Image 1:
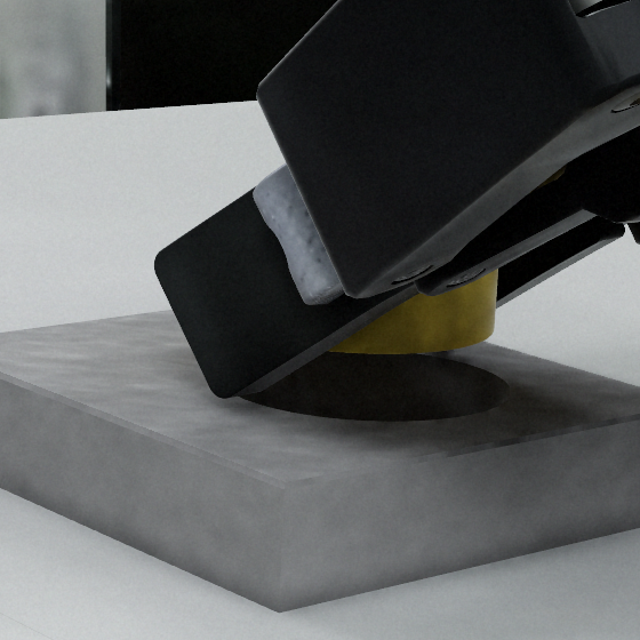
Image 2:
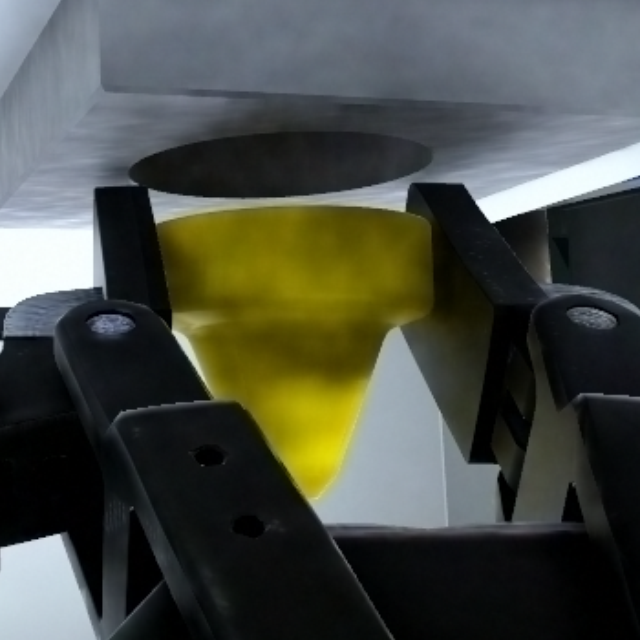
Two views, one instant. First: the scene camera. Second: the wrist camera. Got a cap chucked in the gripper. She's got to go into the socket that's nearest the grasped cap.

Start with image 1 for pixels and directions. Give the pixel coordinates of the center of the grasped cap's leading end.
(353, 322)

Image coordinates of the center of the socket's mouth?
(364, 382)

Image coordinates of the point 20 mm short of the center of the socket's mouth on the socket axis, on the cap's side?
(371, 238)

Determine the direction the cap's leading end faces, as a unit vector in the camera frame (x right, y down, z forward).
[-0.05, 0.98, 0.20]

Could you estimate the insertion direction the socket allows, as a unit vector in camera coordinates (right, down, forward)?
[-0.04, 0.98, 0.21]

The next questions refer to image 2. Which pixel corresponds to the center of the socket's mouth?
(277, 168)

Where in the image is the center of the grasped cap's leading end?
(282, 231)

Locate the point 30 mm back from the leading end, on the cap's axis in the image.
(289, 458)

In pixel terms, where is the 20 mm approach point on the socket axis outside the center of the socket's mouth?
(284, 318)

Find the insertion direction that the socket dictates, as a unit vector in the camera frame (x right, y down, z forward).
[-0.02, -0.99, 0.13]

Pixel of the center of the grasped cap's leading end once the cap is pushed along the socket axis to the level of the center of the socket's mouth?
(279, 172)

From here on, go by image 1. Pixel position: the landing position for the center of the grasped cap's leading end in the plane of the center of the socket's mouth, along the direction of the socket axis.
(350, 380)

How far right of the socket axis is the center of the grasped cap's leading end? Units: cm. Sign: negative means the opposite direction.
-0.19

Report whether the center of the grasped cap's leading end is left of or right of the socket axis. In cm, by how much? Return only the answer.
Left, 0.19 cm

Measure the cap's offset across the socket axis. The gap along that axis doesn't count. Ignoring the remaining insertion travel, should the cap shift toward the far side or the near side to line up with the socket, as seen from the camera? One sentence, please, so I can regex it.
It should shift toward the near side.

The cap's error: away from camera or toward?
Away from the camera.

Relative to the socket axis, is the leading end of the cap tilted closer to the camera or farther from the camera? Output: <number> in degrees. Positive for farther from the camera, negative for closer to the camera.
-1

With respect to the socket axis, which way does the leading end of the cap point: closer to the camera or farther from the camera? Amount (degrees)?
Closer, 1°

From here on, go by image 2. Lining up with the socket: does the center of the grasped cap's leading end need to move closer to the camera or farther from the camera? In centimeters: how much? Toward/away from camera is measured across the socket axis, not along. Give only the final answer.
Closer, 0.20 cm

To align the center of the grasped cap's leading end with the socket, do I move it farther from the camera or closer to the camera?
Closer
